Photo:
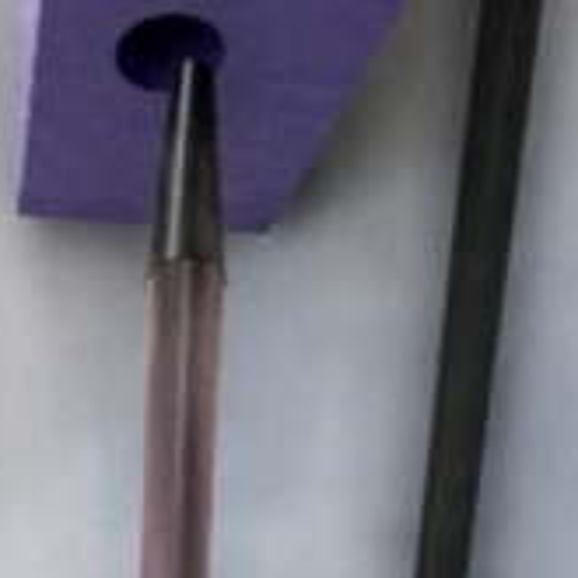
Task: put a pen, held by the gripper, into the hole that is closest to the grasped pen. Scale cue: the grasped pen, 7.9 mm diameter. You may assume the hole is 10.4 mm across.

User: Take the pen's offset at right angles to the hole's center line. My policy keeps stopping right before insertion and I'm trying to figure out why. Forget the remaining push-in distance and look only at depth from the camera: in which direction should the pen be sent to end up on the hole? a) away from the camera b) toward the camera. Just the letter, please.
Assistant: a

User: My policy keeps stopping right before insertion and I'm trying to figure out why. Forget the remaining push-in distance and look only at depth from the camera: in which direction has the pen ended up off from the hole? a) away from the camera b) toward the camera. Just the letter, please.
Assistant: b

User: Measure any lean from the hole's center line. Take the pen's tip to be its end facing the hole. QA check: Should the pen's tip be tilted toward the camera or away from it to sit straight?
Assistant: The tip should be tilted 9.1° toward the camera.

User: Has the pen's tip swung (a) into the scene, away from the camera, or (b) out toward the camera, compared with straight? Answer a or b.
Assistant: a

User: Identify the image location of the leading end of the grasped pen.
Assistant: x=193, y=66

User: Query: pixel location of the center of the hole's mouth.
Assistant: x=170, y=55

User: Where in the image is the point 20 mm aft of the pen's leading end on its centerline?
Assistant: x=184, y=321

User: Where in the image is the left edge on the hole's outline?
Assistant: x=113, y=58

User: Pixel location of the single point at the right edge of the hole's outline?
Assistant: x=226, y=52

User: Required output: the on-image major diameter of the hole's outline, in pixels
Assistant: 113

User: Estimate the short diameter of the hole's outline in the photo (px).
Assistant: 78

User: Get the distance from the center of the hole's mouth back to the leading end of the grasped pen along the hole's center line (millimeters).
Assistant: 2.4

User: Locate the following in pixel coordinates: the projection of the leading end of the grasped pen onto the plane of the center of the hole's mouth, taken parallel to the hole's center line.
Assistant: x=194, y=30
